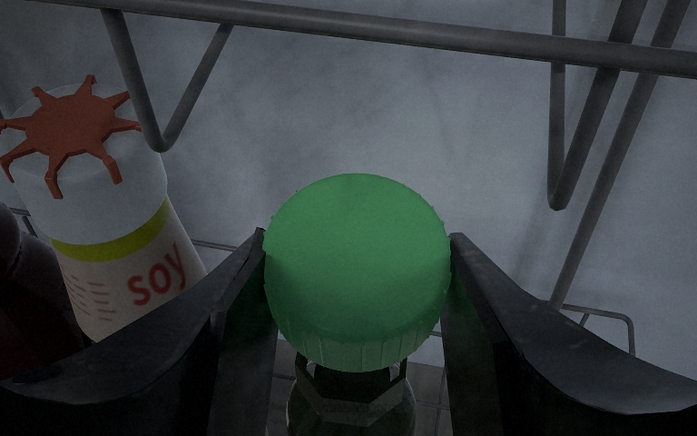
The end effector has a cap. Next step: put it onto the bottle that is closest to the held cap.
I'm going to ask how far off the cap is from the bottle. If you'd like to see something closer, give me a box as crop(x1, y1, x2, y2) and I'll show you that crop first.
crop(140, 106, 470, 436)
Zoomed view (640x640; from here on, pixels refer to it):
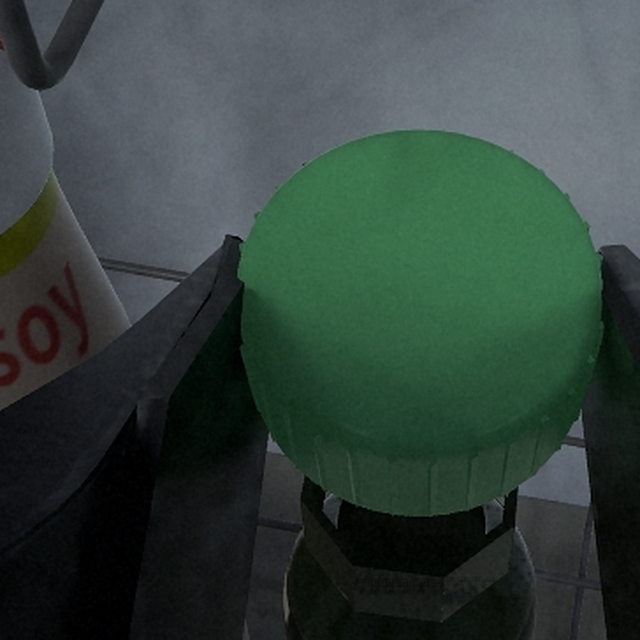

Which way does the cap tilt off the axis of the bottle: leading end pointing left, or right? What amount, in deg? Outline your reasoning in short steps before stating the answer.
Leading end at [418, 353]
10 mm back along its center line: [418, 312]
If it were straight, that would be at [418, 298]
The difference has a component of 0.1 px left
At about 9.81 px/mm, that's 0.1 / 9.81 = 0.0 mm
Its top leans asin(0.0 / 10) = 0° that way
=> 0 degrees

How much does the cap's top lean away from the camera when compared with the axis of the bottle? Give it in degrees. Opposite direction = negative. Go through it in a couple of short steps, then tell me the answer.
Leading end at [418, 353]
10 mm back along its center line: [418, 312]
If it were straight, that would be at [418, 298]
The difference has a component of 12.6 px closer to the camera
At about 8.03 px/mm, that's 12.6 / 8.03 = 1.6 mm
Its top leans asin(1.6 / 10) = 9° that way, so its leading end points farther from the camera
=> -9

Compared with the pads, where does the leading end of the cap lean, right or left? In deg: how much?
0 degrees

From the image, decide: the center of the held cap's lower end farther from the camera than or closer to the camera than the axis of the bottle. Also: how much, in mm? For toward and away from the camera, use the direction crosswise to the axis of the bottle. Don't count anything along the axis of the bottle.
closer, 8.1 mm
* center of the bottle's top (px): [414, 471]
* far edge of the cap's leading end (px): [418, 206]
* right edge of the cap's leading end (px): [589, 353]
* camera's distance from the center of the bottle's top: 18.2 cm
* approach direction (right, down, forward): [0.01, 0.63, 0.77]
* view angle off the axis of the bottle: 28 degrees
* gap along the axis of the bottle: 41.5 mm
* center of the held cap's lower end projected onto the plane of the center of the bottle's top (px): [418, 526]
